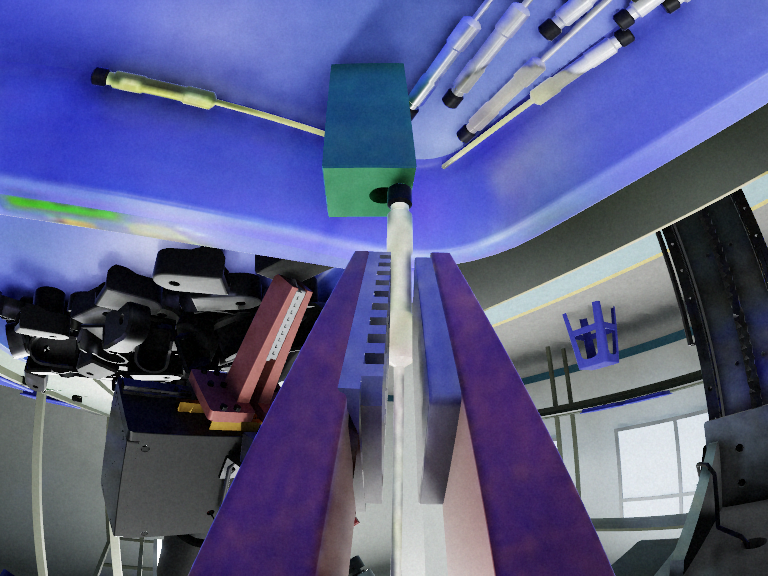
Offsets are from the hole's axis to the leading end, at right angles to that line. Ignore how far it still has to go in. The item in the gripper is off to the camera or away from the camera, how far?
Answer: To the camera, 4 mm.
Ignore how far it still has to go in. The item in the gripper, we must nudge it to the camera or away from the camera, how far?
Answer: Away from the camera, 4 mm.
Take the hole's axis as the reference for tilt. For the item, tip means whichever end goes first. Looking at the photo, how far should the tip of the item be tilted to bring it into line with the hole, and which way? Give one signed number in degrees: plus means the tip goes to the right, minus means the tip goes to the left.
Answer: -3°
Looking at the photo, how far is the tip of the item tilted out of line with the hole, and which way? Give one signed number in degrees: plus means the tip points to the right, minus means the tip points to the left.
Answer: 3°
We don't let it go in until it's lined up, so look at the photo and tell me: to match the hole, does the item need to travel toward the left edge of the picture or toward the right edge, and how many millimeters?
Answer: Toward the left edge, 4 mm
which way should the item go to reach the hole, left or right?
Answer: left
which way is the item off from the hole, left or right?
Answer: right
